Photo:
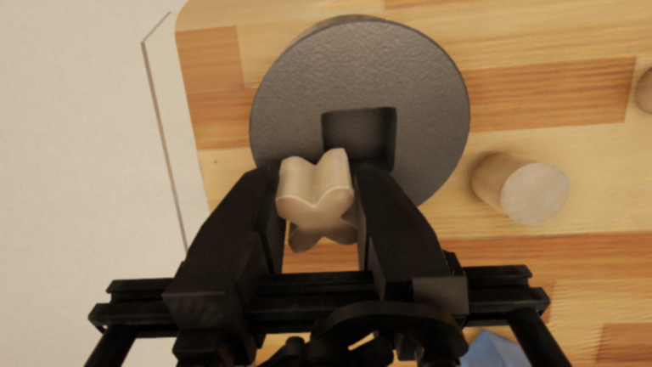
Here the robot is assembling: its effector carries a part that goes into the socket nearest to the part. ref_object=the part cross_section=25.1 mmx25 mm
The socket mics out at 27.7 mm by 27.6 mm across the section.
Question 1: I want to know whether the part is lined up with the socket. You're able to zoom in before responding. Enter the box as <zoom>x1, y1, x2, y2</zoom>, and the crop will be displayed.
<zoom>170, 0, 430, 260</zoom>
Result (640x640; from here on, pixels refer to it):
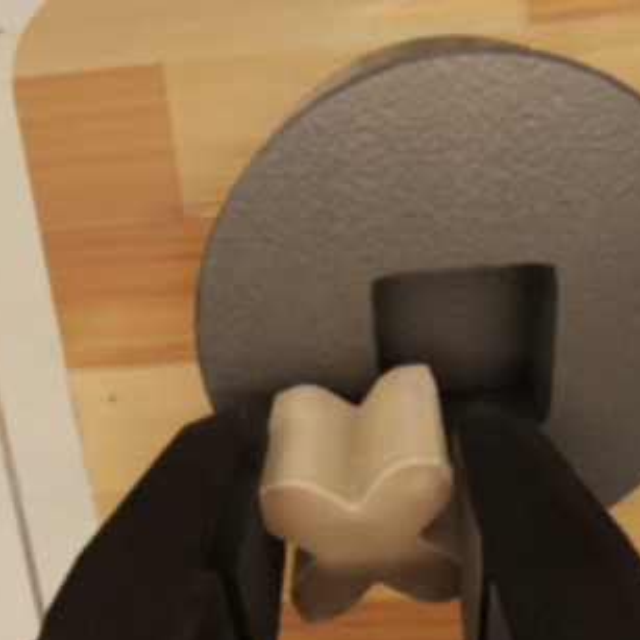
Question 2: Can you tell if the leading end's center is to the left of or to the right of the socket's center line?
left
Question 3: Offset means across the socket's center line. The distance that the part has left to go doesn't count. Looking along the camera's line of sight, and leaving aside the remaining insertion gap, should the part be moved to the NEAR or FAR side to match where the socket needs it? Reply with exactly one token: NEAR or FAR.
NEAR
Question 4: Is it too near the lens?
No
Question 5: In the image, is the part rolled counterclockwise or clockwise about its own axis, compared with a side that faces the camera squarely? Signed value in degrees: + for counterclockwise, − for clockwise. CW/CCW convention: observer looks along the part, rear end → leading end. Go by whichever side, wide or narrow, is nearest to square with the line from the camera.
13
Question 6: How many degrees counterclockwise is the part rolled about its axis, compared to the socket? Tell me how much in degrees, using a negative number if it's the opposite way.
8
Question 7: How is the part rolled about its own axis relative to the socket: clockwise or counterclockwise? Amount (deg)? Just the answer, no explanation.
8° counterclockwise
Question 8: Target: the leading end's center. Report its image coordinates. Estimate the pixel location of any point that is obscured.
[367, 440]
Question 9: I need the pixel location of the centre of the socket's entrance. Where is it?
[464, 355]
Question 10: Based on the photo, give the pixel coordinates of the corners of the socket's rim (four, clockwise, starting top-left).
[367, 274], [561, 260], [549, 427], [380, 438]
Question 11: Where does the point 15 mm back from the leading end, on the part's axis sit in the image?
[366, 498]
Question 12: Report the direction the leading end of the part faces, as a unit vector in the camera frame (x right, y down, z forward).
[-0.01, -0.56, 0.83]
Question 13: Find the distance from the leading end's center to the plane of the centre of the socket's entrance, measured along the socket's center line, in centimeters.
0.21
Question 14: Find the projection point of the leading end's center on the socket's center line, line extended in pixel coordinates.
[466, 361]
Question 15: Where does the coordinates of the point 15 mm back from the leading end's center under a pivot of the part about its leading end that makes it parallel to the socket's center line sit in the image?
[367, 495]
